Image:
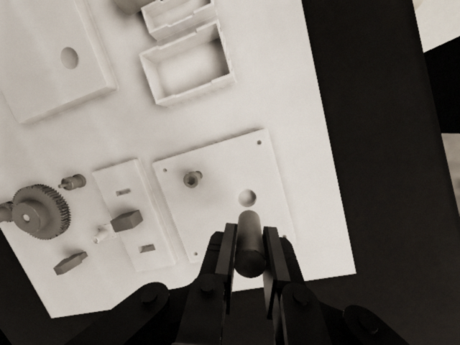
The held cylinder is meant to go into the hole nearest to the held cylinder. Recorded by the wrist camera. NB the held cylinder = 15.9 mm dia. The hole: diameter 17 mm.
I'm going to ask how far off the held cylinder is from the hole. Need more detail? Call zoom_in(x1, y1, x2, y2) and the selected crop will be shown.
zoom_in(180, 180, 310, 310)
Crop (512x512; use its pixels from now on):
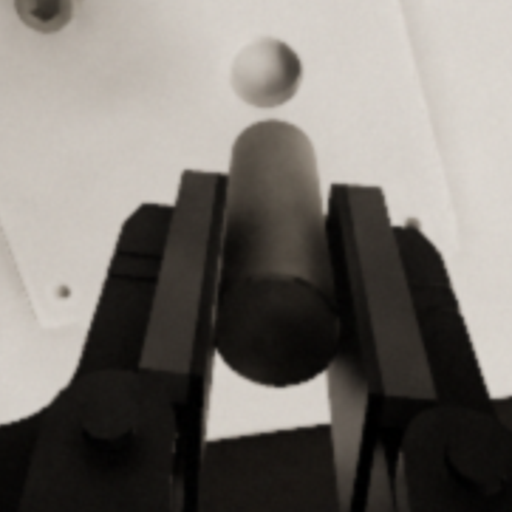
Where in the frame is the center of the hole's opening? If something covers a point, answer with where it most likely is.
(264,73)
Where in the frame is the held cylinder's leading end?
(273,158)
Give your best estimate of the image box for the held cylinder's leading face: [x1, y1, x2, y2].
[230, 118, 315, 197]
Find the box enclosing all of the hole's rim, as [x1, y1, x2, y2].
[227, 37, 301, 107]
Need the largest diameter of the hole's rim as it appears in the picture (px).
75
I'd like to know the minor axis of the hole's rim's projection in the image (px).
70
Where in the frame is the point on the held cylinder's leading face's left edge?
(231,154)
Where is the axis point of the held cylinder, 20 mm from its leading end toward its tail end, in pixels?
(274,212)
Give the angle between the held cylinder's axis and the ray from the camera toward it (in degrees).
25
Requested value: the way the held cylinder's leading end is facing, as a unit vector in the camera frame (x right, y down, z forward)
[0.09, -0.19, 0.98]
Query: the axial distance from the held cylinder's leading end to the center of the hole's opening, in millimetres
33.3
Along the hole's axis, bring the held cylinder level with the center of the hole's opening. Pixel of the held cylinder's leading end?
(277,91)
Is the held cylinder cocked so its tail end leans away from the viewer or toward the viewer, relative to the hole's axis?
toward
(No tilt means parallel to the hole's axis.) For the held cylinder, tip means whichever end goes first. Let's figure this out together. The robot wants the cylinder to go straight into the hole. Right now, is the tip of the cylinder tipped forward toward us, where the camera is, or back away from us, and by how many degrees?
Back away from us, 2 degrees.
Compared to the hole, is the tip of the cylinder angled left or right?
Left.
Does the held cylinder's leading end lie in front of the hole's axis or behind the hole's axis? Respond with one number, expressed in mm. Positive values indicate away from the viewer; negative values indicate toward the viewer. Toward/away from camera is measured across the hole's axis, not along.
4.3
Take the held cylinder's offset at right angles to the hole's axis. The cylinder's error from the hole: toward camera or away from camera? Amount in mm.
Away from camera, 4.3 mm.
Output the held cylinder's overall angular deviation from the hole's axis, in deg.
3
